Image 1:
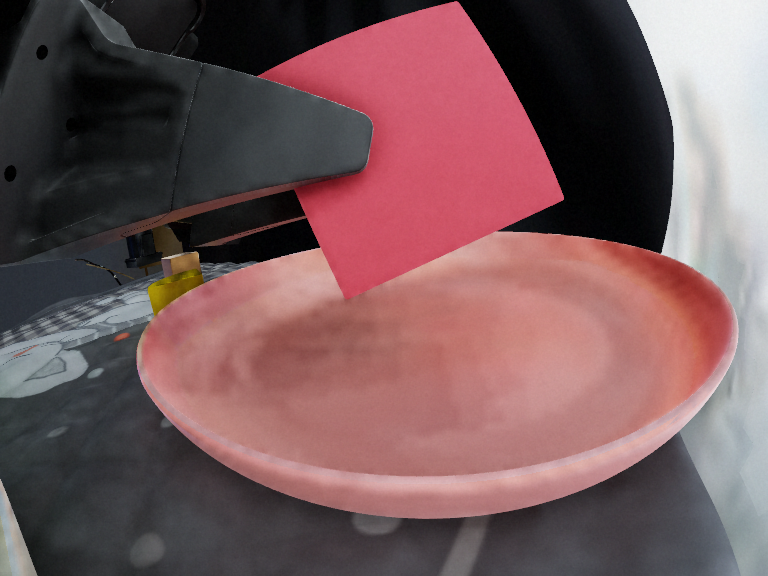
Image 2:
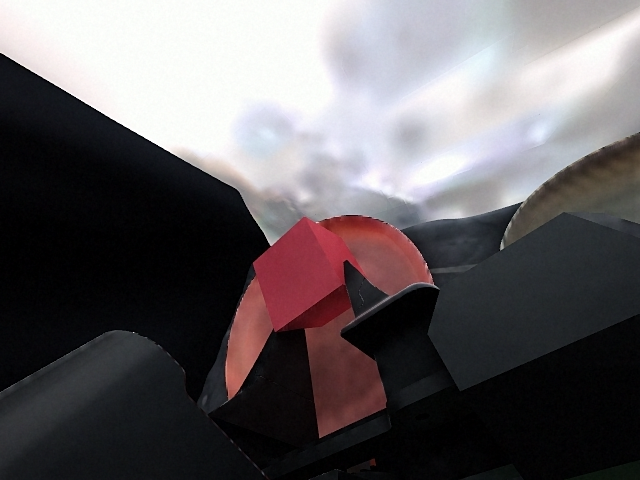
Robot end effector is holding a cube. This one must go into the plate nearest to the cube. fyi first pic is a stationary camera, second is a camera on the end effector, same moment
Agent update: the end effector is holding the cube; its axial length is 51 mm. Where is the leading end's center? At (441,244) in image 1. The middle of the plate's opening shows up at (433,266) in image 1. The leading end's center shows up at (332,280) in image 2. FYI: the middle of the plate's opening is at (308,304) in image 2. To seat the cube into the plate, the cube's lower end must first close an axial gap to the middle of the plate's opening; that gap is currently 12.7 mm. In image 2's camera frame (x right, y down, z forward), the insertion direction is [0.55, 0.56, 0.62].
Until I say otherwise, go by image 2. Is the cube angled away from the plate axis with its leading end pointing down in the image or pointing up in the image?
up

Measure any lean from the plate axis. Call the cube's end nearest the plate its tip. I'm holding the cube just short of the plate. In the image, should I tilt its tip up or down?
Down

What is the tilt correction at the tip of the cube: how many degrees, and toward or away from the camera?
14° toward the camera

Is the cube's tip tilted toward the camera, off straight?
No.

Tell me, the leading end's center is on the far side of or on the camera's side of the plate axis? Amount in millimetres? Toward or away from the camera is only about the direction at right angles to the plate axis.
camera's side, 18.8 mm

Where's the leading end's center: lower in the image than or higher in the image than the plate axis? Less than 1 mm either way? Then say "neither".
higher

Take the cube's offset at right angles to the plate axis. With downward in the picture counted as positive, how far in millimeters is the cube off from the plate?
-26.9 mm

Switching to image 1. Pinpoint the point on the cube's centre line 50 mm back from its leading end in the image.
(361,82)

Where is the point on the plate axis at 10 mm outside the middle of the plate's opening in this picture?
(432,238)

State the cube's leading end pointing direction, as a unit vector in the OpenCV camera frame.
[0.42, 0.90, 0.13]

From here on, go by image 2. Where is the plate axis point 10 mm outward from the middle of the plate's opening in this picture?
(300,300)

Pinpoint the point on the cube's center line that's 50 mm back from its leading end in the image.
(291,272)

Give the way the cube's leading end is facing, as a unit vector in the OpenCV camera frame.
[0.53, 0.25, 0.81]

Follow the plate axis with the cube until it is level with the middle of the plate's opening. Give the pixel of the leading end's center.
(340,287)

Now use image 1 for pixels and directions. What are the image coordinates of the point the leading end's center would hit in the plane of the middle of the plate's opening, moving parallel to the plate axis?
(444,291)

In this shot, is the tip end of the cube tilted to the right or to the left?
It's tilted to the right.
